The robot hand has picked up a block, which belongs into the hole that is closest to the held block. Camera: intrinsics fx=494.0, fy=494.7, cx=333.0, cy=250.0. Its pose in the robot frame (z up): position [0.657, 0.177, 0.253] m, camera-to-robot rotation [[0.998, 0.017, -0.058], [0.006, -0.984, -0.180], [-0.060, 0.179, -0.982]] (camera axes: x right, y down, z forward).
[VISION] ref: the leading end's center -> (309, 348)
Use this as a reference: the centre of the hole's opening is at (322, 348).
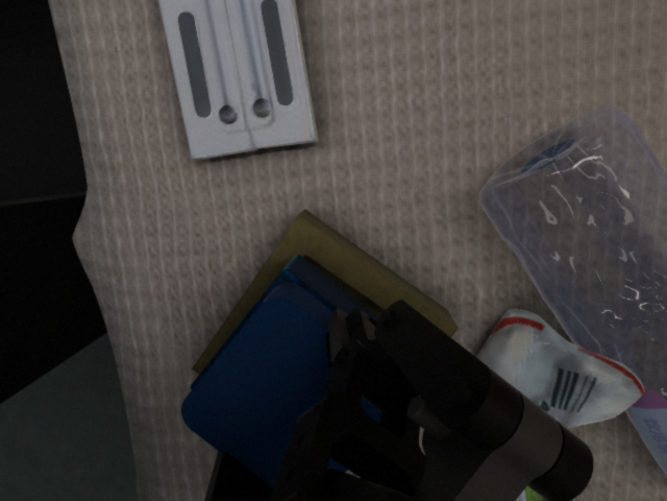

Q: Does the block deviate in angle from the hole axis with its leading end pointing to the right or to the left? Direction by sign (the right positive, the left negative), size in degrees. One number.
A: 0.9
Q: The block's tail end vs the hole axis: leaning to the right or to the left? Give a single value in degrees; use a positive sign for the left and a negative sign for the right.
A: 0.9
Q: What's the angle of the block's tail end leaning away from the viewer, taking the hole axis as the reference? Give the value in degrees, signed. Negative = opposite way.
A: -1.2
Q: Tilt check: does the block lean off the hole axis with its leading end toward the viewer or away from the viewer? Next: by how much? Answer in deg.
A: away, 1.2°
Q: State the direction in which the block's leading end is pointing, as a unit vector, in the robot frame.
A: [0.01, -0.02, -1.00]
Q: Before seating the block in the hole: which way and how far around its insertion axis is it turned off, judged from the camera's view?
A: clockwise 3.4°
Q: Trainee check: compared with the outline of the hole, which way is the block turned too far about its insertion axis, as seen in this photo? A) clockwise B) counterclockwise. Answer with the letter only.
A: A
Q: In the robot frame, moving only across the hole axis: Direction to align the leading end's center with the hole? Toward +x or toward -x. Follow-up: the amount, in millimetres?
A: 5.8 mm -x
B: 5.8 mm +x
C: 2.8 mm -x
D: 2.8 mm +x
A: B
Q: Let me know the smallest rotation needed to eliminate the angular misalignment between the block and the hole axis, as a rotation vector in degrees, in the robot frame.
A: [1, 1, 0]
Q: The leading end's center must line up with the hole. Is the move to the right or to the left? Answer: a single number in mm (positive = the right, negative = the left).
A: 5.9
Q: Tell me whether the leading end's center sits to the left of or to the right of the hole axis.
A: left
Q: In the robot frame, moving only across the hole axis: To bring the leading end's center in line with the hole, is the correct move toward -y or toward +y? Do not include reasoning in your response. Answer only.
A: -y
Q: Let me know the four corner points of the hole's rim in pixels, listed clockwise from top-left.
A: (305, 253), (419, 334), (338, 436), (228, 361)
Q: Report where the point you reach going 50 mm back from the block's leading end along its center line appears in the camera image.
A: (293, 396)
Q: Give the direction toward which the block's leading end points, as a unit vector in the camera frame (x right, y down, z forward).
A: [0.07, -0.15, 0.99]
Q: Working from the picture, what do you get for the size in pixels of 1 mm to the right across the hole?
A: 2.1
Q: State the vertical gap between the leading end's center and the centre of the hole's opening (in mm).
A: 4.0 mm
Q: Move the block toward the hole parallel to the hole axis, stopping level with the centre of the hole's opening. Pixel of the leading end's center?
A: (310, 345)
